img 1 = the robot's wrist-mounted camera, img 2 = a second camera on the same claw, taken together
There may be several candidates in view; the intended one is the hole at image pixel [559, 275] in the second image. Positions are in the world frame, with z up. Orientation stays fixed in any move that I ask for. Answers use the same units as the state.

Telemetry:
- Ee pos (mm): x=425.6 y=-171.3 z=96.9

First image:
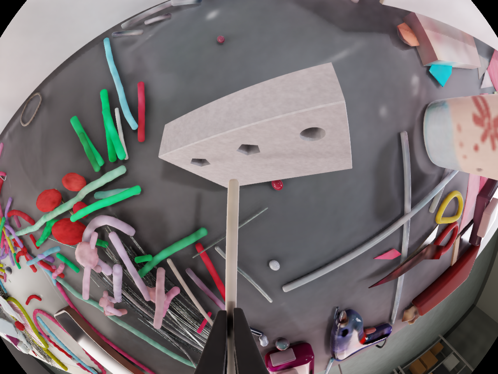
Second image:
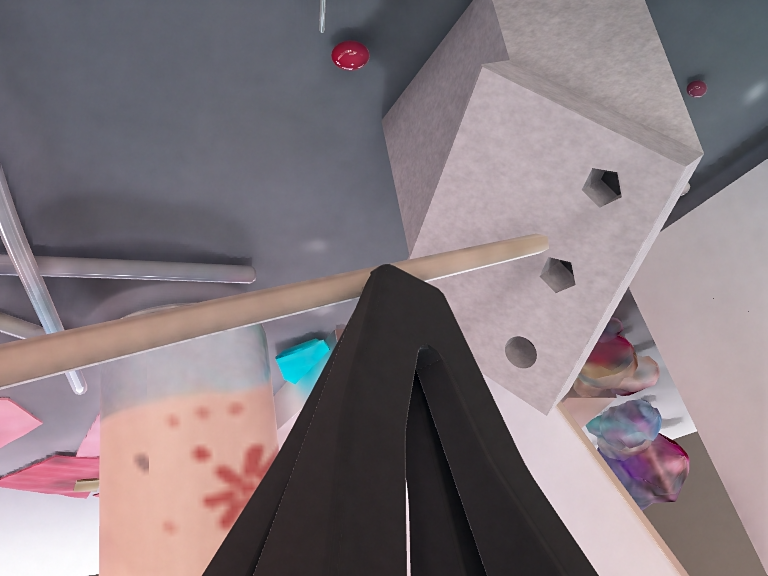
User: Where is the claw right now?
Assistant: x=425.6 y=-171.3 z=96.9
